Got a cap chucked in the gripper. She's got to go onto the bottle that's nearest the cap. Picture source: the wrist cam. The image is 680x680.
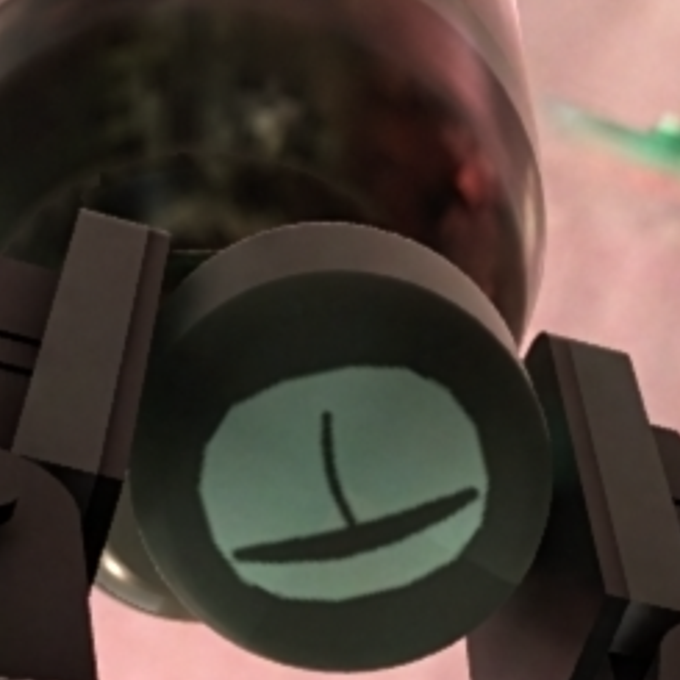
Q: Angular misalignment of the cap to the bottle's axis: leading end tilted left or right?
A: left
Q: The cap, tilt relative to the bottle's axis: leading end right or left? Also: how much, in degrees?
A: 3° left
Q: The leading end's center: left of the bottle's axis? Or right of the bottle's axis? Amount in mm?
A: 9 mm right
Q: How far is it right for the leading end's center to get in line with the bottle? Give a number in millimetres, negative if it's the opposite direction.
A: -9
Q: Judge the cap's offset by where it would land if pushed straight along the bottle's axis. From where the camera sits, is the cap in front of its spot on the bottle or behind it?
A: in front
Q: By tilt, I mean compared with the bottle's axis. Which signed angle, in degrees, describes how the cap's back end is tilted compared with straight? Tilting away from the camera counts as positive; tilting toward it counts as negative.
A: -11°
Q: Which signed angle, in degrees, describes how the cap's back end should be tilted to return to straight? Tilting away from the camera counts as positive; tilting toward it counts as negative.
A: +11°
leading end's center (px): (330, 409)
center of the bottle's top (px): (195, 521)
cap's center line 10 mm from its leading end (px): (337, 458)
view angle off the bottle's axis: 34°
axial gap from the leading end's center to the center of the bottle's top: 6 mm
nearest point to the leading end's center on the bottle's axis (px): (189, 565)
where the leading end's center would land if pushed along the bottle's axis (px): (332, 368)
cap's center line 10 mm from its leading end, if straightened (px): (327, 482)
